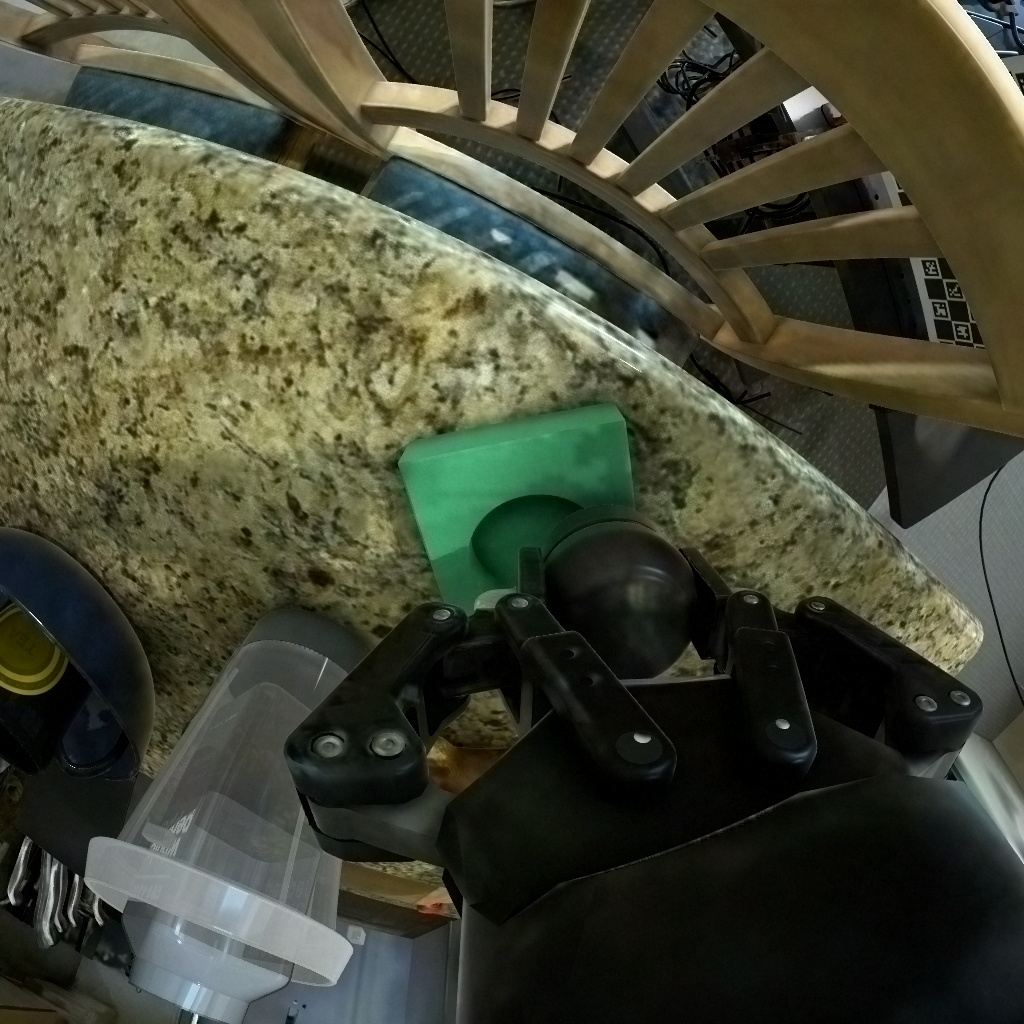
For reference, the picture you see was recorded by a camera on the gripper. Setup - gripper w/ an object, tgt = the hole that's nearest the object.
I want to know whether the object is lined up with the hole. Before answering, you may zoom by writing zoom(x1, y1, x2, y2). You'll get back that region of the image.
zoom(390, 390, 790, 790)
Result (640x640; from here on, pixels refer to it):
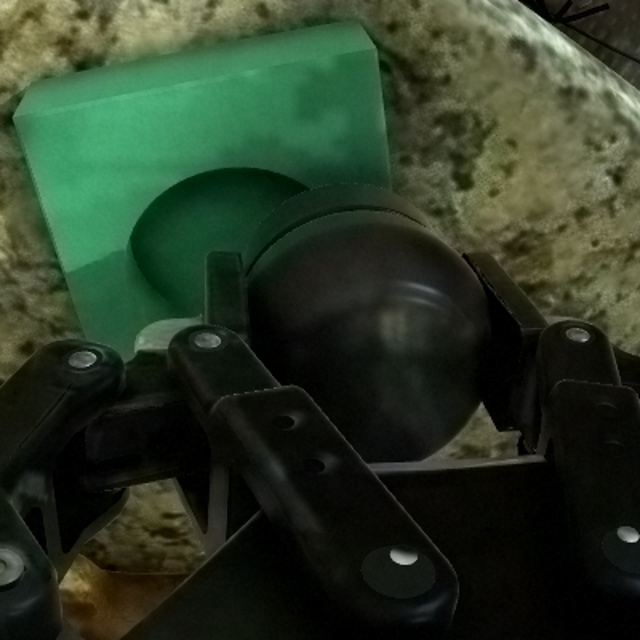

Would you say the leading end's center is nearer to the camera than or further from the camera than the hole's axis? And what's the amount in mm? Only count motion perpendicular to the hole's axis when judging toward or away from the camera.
nearer, 0.3 mm

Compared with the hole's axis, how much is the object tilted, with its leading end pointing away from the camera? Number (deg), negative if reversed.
+4.9

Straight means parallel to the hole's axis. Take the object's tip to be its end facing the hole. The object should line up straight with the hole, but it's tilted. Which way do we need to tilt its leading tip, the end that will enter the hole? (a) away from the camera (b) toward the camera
b
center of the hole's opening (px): [237, 269]
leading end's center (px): [341, 280]
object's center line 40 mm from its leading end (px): [373, 386]
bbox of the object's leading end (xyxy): [236, 181, 442, 367]
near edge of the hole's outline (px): [216, 169]
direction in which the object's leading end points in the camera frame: [0.01, -0.39, 0.92]
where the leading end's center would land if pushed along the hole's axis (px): [333, 251]
